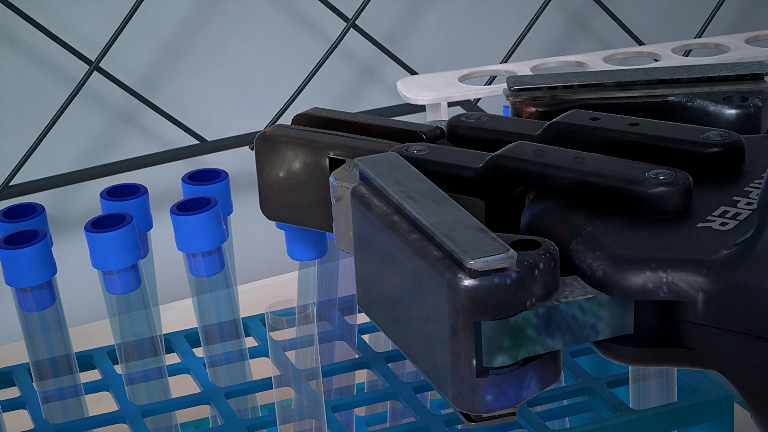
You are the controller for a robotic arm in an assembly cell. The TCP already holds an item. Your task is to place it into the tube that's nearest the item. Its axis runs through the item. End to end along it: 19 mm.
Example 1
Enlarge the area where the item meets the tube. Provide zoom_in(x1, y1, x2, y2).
zoom_in(240, 190, 390, 340)
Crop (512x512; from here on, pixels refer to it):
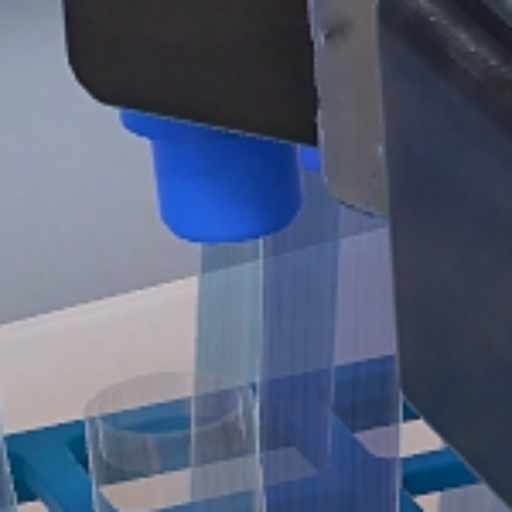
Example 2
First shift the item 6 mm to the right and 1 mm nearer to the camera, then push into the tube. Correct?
Not yet. That move goes the wrong way. Shift the item 6 mm to the left and 1 mm nearer to the camera. Then guide it straight in.
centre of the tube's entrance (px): (168, 404)
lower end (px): (234, 219)
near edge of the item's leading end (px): (237, 245)
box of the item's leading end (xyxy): [162, 192, 306, 247]
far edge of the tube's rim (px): (166, 377)
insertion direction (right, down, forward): [0.08, 0.94, 0.34]
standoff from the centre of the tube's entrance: 13 mm
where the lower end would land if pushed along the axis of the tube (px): (250, 389)
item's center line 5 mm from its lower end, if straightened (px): (227, 151)
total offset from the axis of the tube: 6 mm
